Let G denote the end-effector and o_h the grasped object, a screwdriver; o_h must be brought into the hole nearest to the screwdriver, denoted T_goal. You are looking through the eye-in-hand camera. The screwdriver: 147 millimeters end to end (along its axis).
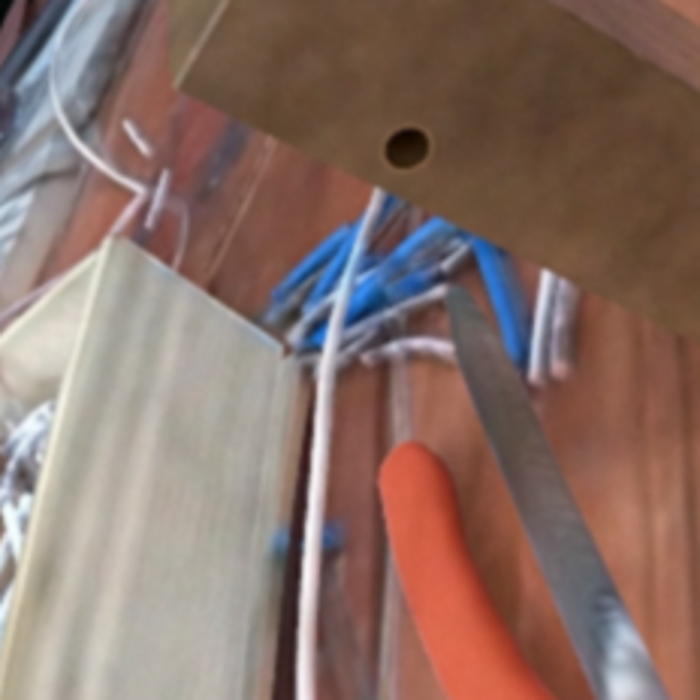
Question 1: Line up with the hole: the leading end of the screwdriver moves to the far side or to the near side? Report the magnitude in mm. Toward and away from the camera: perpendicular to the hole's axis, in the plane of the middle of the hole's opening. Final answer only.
Far side, 2 mm
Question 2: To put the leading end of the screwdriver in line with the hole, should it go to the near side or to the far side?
Far side
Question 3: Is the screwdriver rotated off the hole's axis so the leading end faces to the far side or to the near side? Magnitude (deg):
Far side, 1 degree
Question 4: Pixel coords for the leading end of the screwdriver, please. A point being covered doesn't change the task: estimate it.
x=457, y=297
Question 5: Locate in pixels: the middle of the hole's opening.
x=407, y=148
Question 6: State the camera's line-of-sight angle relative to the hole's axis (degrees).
27 degrees
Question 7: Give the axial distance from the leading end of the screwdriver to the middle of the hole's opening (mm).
34 mm
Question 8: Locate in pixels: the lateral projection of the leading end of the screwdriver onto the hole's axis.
x=472, y=307
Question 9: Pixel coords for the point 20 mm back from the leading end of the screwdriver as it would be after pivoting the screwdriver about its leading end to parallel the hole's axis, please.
x=510, y=427
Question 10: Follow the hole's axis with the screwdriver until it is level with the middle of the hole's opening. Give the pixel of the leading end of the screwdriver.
x=394, y=139
